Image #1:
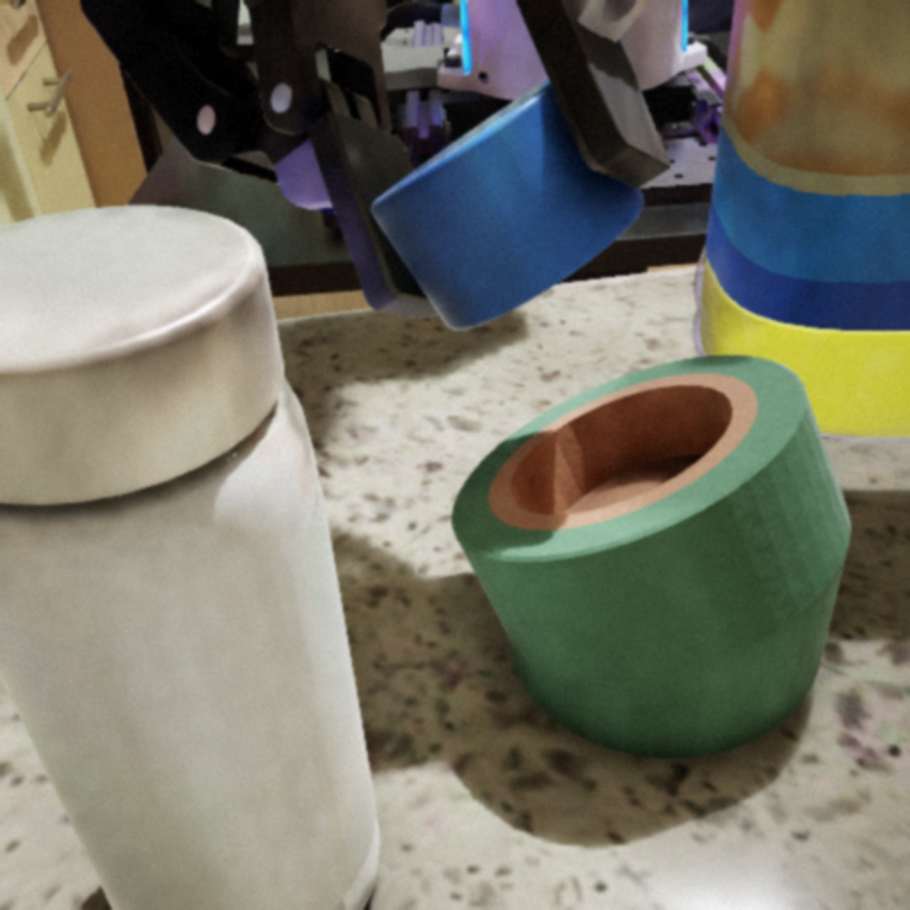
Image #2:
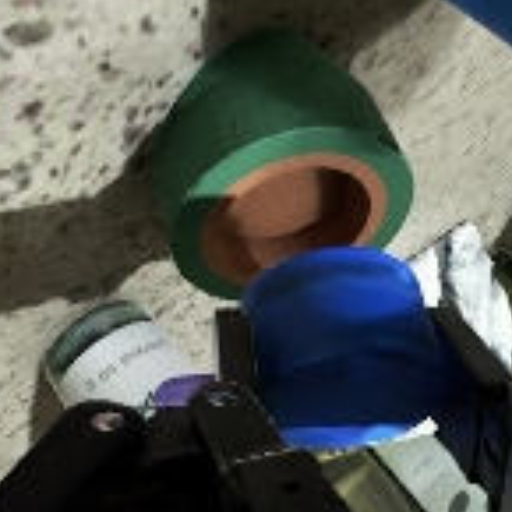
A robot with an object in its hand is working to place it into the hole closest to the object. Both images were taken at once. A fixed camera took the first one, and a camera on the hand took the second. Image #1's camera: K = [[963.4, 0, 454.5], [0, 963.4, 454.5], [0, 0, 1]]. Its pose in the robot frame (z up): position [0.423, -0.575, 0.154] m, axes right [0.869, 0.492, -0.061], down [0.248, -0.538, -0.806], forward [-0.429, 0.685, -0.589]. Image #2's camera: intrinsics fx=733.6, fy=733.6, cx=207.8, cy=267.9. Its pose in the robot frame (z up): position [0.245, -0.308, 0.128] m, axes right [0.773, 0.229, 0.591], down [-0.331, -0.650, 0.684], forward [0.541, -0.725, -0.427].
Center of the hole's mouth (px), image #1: (616, 445)
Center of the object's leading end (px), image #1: (545, 266)
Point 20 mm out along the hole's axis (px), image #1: (574, 350)
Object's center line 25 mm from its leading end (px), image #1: (470, 145)
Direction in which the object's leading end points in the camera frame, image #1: [0.55, 0.78, 0.29]
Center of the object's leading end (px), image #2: (327, 302)
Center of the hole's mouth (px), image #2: (293, 227)
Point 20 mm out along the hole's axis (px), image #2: (315, 284)
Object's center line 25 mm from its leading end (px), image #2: (346, 400)
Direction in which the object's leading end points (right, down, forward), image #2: [-0.06, -0.78, 0.62]
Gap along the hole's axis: 33.2 mm
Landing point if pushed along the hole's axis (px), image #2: (287, 200)
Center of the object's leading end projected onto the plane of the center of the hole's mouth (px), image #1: (613, 422)
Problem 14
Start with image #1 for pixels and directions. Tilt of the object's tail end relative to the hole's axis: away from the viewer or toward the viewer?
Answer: Away
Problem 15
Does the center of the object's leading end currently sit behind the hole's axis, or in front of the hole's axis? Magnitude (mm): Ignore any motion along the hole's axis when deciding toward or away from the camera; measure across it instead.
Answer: Behind, 10.9 mm
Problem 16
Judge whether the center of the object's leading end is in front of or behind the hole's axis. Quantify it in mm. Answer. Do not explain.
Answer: Behind, 10.9 mm
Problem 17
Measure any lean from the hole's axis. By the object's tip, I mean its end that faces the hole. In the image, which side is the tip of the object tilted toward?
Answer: Right
